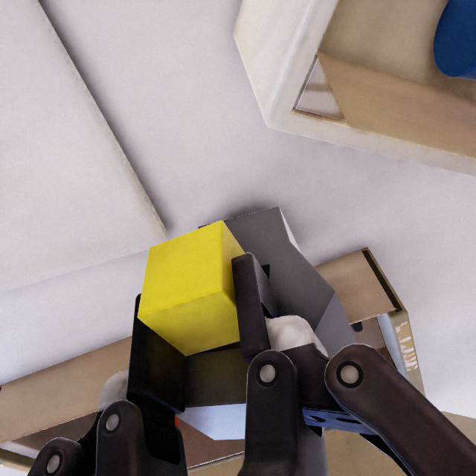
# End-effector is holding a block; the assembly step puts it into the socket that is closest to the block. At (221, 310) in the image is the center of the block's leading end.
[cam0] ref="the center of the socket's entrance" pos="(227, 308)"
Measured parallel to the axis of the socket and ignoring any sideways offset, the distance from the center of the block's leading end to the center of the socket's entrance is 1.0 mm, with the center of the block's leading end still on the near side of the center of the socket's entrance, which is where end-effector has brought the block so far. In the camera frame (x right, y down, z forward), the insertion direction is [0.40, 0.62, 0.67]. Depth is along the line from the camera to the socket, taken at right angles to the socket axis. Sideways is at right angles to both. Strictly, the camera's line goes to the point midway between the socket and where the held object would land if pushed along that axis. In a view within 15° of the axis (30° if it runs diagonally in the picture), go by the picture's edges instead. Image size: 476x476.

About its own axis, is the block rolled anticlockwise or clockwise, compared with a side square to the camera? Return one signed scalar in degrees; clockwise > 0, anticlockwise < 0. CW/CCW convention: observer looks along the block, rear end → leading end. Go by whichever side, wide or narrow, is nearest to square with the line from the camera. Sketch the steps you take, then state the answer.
Across its leading end, its midline runs from (187, 320) to (258, 300)
Square to the camera, that would run from (191, 338) to (250, 283)
So it's rolled about 34° clockwise
=> 34

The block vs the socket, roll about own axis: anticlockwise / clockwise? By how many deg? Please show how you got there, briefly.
Across its leading end, its midline runs from (187, 320) to (258, 300)
Matched to the socket, that would run from (187, 316) to (258, 304)
So it's rolled about 7° anticlockwise
=> anticlockwise, 7 deg

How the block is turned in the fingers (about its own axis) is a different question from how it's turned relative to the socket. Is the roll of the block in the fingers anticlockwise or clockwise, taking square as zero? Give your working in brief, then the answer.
Across its leading end, its midline runs from (187, 320) to (258, 300)
Square in the fingers, that would run from (187, 323) to (257, 297)
So it's rolled about 5° clockwise
=> clockwise

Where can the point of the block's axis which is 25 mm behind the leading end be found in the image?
(188, 272)

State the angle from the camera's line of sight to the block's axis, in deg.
42 deg

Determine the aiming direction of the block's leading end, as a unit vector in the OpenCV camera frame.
[0.42, 0.62, 0.66]

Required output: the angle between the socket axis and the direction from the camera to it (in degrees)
40 deg

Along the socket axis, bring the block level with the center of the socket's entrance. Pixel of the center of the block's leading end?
(222, 311)

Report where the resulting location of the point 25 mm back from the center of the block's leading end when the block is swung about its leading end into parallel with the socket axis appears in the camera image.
(189, 273)
